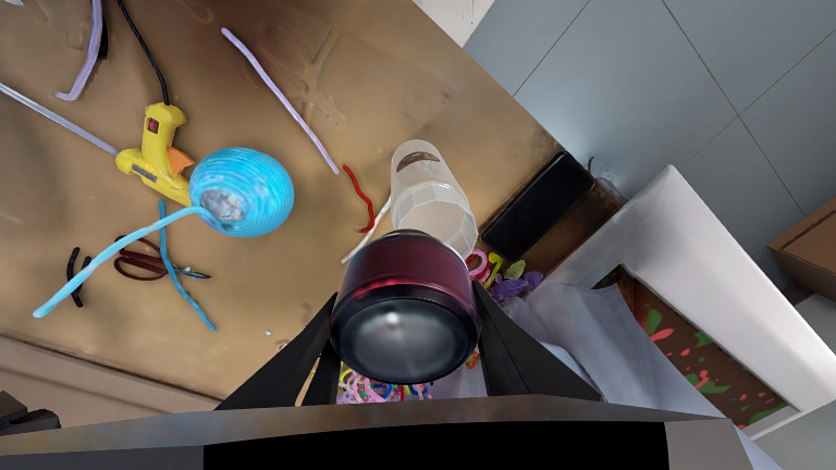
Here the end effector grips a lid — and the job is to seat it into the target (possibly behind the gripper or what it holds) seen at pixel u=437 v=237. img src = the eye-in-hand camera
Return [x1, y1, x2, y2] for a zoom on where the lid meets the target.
[250, 160, 520, 430]
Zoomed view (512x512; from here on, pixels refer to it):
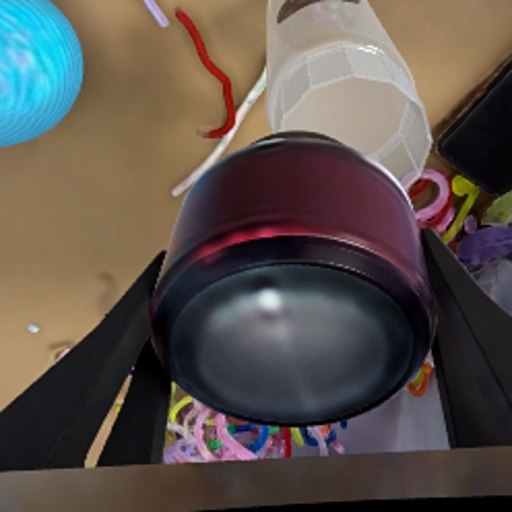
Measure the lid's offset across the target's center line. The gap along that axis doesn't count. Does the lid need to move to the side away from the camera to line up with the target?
Yes
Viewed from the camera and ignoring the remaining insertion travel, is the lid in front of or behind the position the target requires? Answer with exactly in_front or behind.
in_front
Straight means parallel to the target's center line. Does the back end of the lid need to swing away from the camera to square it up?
No
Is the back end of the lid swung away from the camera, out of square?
Yes
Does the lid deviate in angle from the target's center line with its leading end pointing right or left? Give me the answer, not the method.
Right
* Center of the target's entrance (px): x=354, y=147
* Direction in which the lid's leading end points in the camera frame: [-0.01, -0.52, 0.86]
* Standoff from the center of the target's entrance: 32.5 mm
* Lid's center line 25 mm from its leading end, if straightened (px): x=303, y=233
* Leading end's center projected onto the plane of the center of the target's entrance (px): x=294, y=141
